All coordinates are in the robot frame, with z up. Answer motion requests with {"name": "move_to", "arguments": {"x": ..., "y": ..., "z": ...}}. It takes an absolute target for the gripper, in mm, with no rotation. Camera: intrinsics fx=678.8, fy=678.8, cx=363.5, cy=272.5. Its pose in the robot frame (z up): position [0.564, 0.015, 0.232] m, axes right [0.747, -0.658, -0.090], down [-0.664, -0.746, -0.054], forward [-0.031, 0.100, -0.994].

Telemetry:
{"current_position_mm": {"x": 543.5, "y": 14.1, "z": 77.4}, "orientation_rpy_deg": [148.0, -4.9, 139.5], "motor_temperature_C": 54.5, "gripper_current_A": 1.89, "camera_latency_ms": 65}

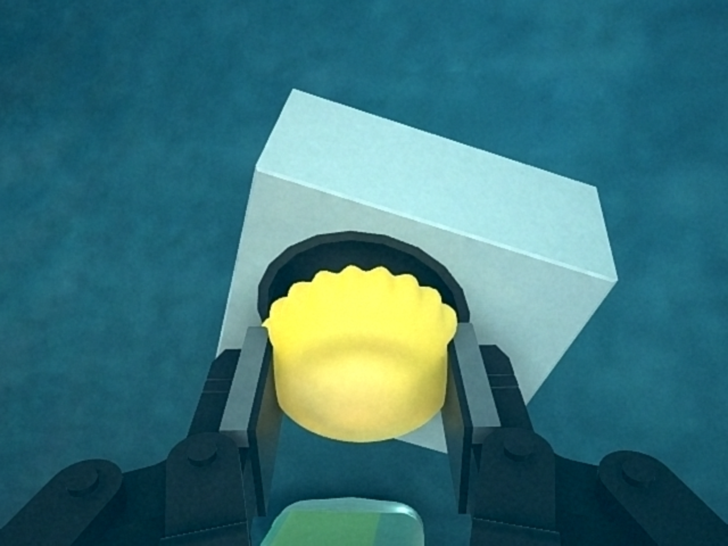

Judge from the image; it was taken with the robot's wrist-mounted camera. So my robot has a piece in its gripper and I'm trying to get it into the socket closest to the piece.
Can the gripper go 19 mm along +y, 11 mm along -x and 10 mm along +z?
{"name": "move_to", "arguments": {"x": 532.5, "y": 33.1, "z": 87.4}}

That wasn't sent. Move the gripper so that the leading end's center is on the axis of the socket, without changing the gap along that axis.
{"name": "move_to", "arguments": {"x": 541.8, "y": 13.7, "z": 76.0}}
